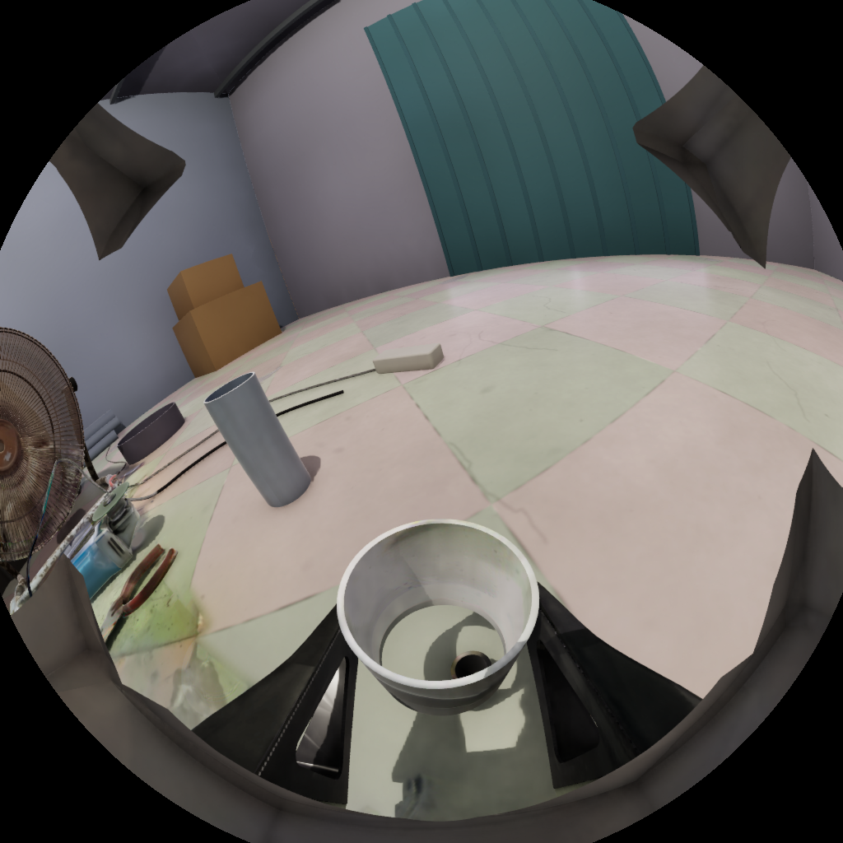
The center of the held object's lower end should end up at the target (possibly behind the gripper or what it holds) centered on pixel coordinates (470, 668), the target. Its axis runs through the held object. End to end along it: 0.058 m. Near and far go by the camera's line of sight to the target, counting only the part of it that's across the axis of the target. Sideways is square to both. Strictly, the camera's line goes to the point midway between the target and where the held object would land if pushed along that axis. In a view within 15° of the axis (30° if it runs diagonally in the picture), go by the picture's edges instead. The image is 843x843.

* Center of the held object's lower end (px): (442, 655)
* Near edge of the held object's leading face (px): (481, 704)
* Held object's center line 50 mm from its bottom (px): (438, 604)
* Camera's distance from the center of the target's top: 15.0 cm
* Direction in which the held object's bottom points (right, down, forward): [0.08, 0.87, 0.49]
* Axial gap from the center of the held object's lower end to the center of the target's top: 1.31 cm
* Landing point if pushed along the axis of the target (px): (449, 662)

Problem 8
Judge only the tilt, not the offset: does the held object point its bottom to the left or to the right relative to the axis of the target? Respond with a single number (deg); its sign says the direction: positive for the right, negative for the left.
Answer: -10.1

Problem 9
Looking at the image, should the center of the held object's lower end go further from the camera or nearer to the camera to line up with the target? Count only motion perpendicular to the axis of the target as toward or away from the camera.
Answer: Nearer

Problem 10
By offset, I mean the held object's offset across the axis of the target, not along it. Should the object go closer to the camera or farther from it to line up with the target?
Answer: Closer
